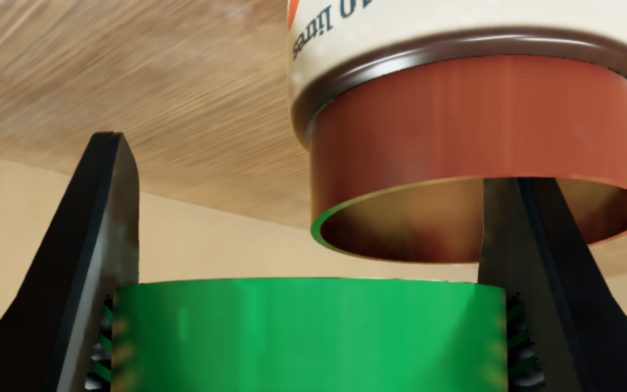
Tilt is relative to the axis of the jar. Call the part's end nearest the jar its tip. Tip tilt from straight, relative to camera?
7° toward the camera.
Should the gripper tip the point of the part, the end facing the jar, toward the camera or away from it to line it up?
Away from it
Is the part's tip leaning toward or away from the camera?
It's leaning toward the camera.
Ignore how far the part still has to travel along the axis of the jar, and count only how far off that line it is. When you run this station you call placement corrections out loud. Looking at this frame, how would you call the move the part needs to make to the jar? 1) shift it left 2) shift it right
2
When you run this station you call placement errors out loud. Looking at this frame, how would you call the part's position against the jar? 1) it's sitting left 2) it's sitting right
1
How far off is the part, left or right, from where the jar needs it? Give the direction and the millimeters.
30.0 mm left
